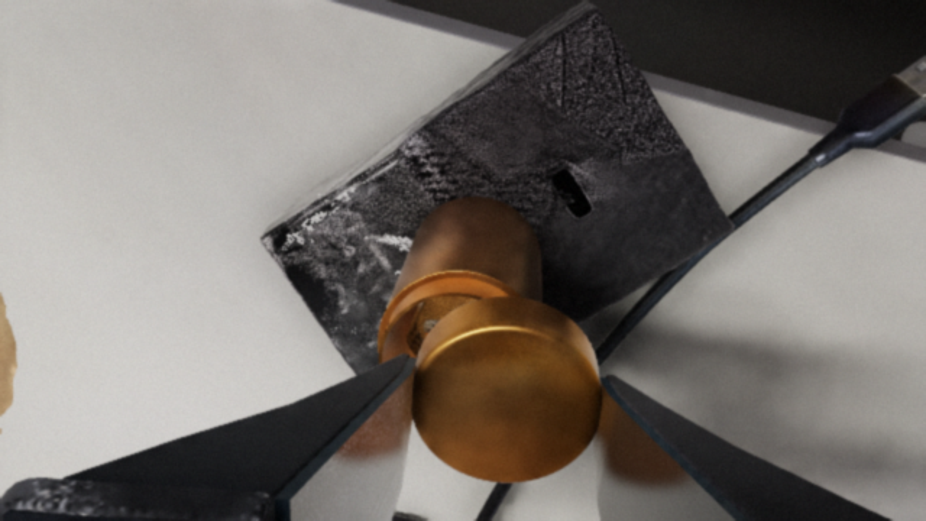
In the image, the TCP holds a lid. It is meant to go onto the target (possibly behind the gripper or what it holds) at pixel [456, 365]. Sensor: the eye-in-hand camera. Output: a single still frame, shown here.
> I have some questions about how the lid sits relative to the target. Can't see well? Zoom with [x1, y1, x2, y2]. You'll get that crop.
[240, 71, 690, 521]
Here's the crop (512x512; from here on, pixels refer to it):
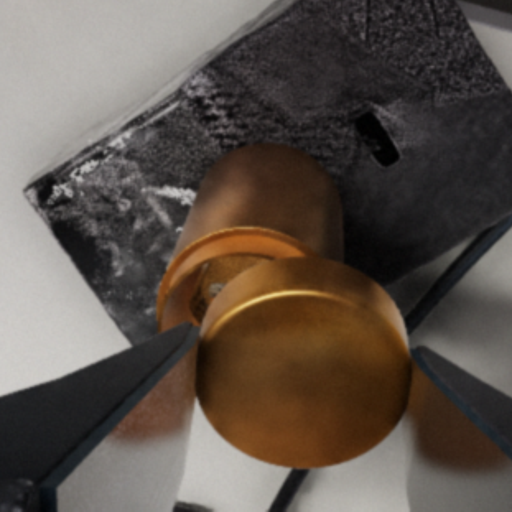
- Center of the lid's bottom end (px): (302, 347)
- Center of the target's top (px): (246, 335)
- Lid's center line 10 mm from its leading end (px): (302, 383)
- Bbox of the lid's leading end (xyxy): [200, 255, 407, 431]
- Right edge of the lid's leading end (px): (406, 359)
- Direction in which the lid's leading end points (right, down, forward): [0.06, -0.43, 0.90]
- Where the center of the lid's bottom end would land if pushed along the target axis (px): (304, 327)

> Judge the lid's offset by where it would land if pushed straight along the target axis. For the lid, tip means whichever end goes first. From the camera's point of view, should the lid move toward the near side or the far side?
Toward the far side.

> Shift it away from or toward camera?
Away

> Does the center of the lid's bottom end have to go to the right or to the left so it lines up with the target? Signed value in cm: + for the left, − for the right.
0.95

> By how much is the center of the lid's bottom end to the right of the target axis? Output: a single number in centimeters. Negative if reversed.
0.95

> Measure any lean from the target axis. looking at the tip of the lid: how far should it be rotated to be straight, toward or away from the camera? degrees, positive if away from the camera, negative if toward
+4°

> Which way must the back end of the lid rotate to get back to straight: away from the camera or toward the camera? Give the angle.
Toward the camera, 4°
